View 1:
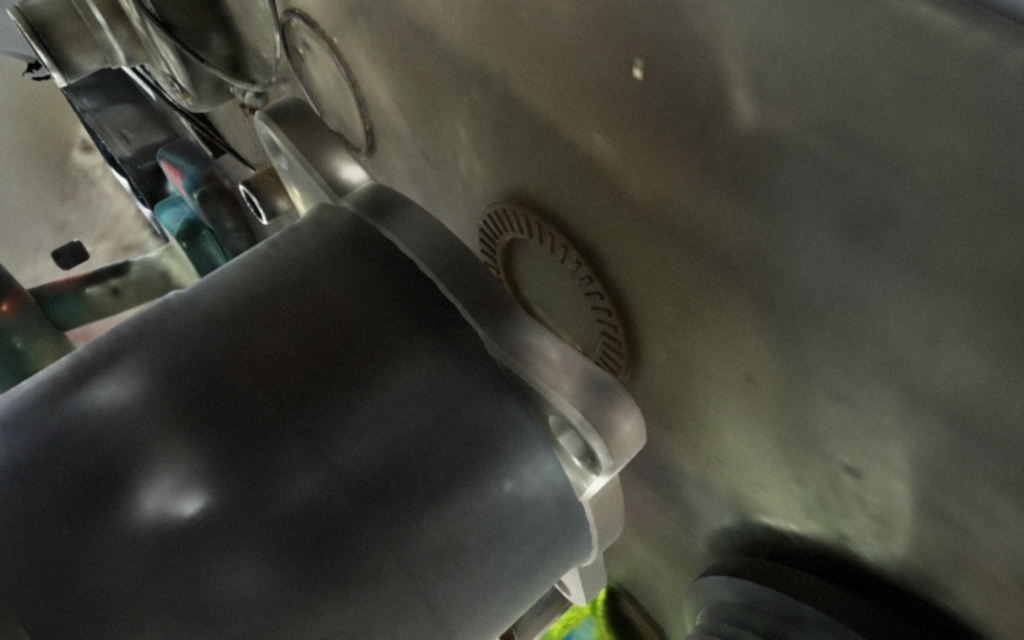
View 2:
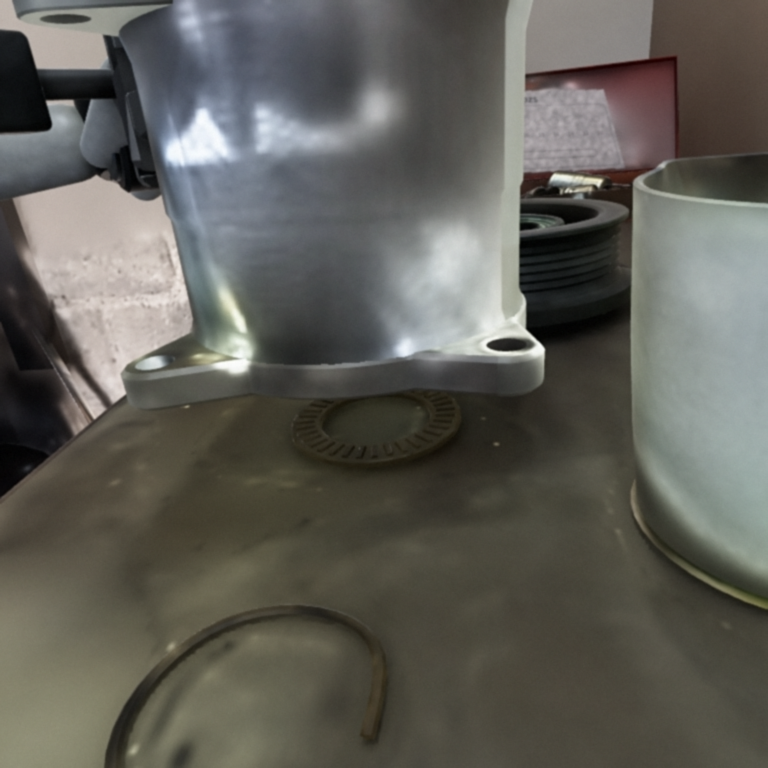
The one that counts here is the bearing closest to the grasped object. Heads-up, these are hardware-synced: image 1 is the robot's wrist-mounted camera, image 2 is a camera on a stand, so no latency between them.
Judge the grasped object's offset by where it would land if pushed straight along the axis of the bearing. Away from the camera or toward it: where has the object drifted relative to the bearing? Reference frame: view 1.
Toward it
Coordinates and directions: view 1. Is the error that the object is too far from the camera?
No
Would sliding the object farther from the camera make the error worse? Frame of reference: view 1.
No
